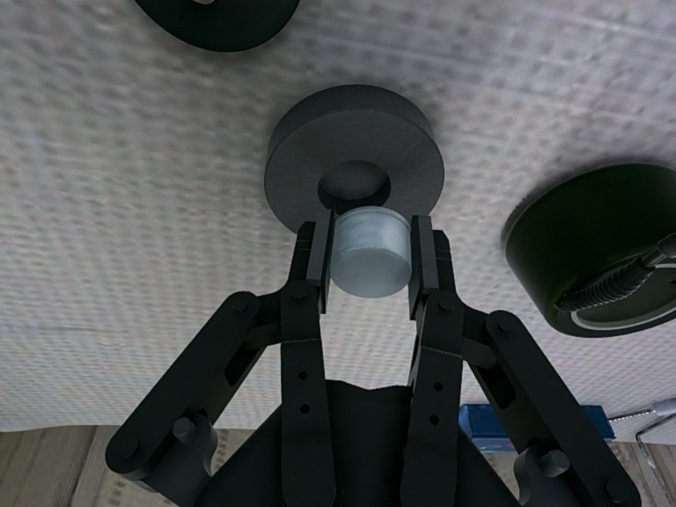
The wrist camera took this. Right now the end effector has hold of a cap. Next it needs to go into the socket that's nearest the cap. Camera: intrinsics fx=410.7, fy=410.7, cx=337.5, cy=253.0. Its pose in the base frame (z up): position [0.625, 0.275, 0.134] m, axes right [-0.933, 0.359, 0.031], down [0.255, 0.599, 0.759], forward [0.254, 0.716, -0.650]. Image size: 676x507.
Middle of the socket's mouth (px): [354, 190]
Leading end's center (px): [371, 236]
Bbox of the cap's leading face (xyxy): [331, 205, 412, 262]
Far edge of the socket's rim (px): [357, 216]
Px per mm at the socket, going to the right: 2.1
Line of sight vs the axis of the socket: 41°
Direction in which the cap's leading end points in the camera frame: [0.08, -0.74, 0.66]
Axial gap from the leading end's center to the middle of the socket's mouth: 30.0 mm
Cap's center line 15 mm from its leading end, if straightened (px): [374, 263]
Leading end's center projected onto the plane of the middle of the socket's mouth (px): [366, 189]
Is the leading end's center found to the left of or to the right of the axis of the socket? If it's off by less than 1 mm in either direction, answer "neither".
Right
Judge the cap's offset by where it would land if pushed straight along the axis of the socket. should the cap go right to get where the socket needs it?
no
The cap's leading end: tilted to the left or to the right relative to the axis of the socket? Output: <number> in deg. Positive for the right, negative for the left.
6
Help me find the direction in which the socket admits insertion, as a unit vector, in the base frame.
[0.00, 0.00, -1.00]
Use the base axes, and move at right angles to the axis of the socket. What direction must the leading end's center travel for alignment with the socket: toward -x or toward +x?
+x
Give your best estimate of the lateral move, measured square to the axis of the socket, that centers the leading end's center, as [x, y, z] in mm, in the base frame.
[5.4, -1.6, 0.0]
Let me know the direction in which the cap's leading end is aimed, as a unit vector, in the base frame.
[-0.10, 0.06, -0.99]
